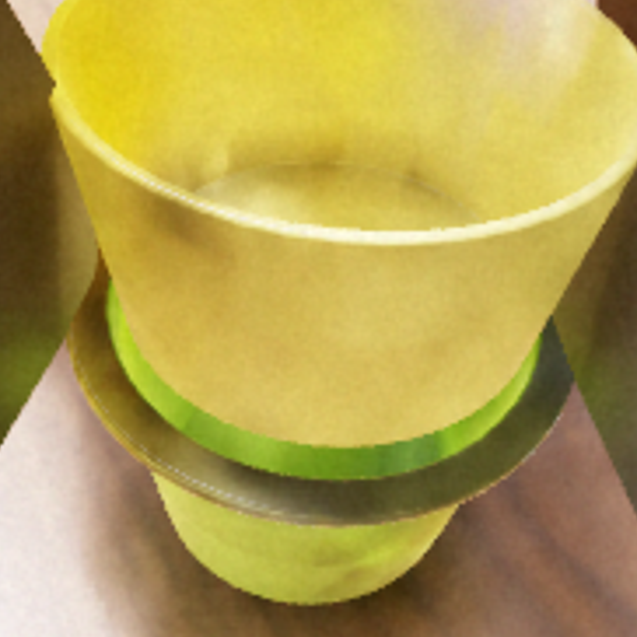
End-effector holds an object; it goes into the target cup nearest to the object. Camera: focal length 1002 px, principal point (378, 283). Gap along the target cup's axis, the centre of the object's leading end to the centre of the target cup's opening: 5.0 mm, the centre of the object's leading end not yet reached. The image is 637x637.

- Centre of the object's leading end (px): (332, 286)
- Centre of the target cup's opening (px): (329, 293)
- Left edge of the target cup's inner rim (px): (113, 267)
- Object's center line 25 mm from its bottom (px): (352, 77)
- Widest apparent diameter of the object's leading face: 415 px
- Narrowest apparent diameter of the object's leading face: 284 px
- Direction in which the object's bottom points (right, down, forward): [-0.10, 0.73, 0.67]
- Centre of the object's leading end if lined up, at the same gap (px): (333, 261)
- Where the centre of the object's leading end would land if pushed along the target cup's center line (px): (328, 318)

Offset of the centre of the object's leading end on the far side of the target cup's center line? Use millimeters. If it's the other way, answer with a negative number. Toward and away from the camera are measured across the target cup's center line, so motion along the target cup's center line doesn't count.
-3.7

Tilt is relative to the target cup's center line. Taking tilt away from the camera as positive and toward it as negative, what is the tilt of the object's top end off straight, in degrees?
+4°
